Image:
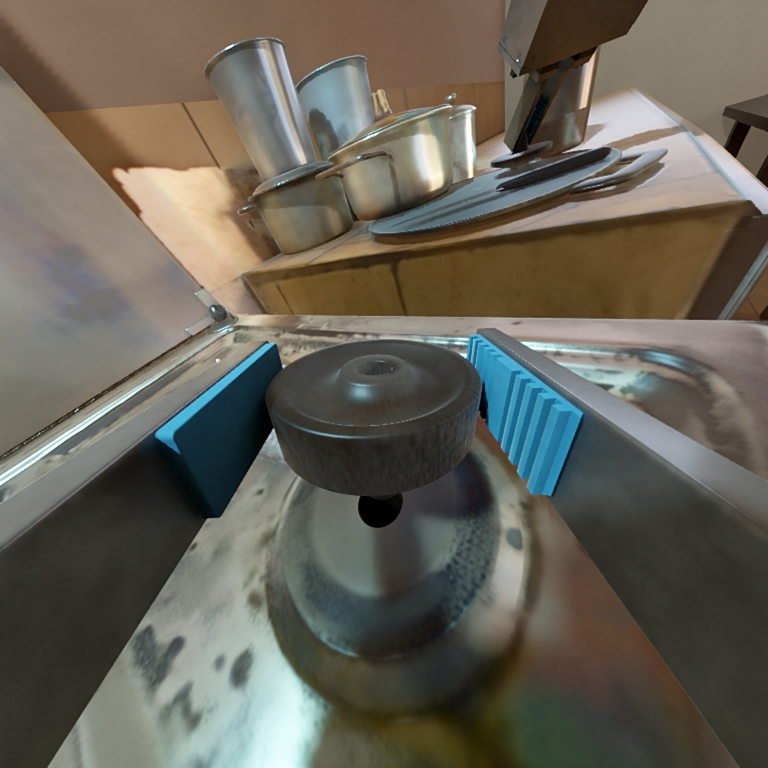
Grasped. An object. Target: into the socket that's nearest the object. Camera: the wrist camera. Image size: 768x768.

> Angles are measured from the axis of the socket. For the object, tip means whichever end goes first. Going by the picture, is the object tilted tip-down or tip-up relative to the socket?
tip-down
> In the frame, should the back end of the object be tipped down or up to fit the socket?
down
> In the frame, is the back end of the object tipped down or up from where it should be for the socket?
up
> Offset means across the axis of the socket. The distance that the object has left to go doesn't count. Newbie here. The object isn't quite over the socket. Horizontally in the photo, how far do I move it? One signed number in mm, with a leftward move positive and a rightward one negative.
+5 mm
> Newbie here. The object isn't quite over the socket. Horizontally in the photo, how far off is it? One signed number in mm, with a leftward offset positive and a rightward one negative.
-5 mm
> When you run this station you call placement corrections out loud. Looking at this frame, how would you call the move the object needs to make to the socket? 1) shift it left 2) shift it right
1
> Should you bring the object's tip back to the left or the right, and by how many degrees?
The right, 13°
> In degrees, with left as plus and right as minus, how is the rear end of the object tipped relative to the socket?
-13°
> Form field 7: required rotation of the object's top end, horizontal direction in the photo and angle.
Left, 13°
